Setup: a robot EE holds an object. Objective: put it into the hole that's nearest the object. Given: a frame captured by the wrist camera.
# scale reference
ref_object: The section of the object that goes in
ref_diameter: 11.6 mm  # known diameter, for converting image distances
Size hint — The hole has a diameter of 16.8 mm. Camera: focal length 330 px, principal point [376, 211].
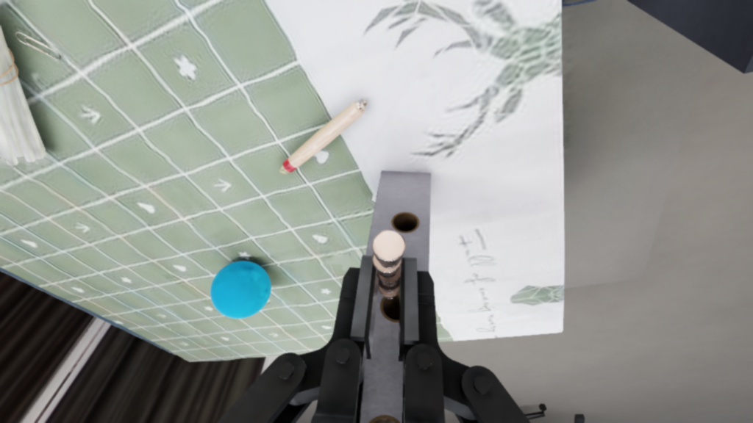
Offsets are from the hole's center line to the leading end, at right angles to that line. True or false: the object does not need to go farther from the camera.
True

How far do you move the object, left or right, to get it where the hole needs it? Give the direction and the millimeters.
4.3 mm right

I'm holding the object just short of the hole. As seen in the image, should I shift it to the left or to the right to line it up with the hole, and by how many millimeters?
To the right, 4.3 mm

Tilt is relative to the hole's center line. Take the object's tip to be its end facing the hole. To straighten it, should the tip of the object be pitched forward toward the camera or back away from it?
The tip should be pitched forward toward the camera.
